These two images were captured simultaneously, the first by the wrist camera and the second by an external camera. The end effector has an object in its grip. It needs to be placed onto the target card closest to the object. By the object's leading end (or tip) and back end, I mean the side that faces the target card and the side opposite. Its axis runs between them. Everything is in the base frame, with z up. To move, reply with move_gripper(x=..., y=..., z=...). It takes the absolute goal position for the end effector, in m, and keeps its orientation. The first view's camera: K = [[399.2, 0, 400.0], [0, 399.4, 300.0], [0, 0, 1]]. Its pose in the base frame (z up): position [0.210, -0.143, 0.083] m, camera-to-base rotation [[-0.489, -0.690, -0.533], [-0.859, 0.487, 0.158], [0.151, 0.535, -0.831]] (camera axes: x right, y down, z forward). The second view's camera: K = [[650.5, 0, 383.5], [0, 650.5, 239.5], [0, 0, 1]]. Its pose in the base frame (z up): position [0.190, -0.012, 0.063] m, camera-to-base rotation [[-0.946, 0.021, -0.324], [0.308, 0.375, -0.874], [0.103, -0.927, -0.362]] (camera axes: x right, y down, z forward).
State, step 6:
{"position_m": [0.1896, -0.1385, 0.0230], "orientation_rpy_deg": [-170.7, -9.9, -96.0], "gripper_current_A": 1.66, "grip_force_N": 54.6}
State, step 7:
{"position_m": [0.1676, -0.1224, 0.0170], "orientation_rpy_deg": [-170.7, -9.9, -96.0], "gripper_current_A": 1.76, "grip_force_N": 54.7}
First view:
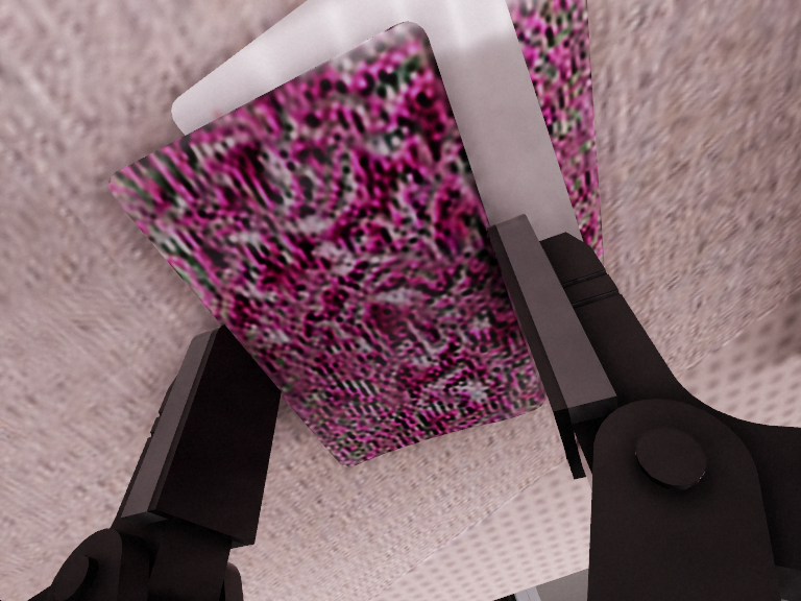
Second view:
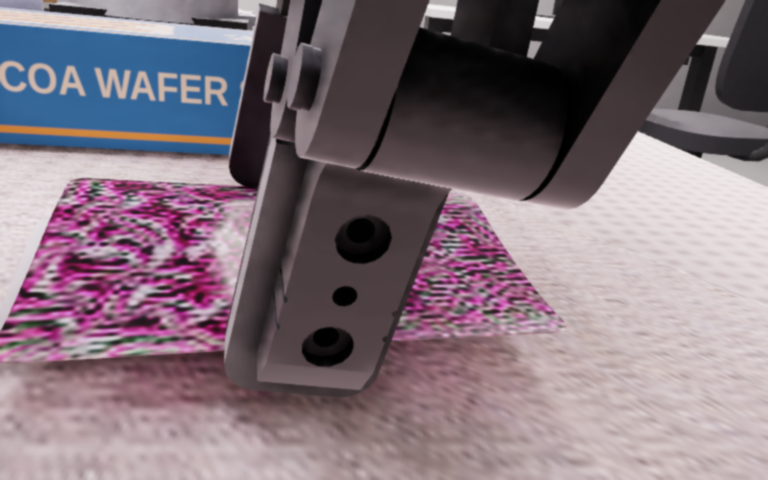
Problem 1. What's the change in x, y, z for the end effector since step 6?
[-0.0220, 0.0161, -0.0060]

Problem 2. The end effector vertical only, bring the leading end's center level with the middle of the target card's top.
move_gripper(x=0.1676, y=-0.1224, z=0.0087)

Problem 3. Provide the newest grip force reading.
54.7 N
